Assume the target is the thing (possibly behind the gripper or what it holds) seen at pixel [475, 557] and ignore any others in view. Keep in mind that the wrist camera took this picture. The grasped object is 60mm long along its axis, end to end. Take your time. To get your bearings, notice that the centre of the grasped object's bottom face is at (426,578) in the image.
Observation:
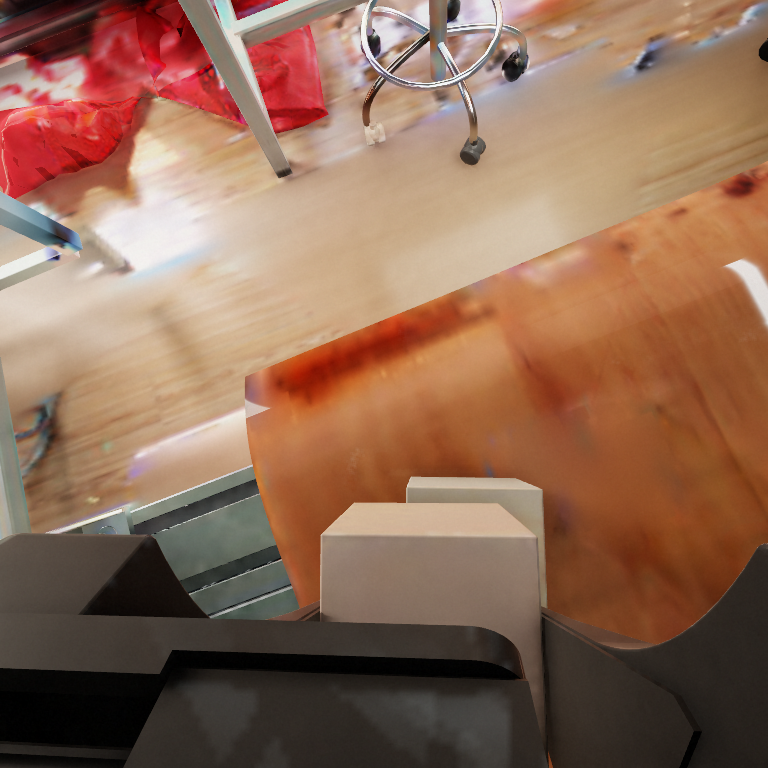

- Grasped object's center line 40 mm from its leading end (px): (428,619)
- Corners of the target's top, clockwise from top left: (405,486), (543,488), (549,635), (405,628)
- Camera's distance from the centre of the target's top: 20.7 cm
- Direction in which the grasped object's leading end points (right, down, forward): [0.08, 0.12, 0.99]
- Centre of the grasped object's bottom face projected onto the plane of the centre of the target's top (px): (426,567)
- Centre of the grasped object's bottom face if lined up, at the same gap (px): (479,568)
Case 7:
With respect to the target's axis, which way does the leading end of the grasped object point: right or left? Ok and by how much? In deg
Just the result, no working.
Left, 1°
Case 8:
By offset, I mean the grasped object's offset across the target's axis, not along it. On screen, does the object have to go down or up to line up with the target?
Up
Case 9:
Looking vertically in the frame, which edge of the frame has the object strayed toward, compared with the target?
The bottom edge
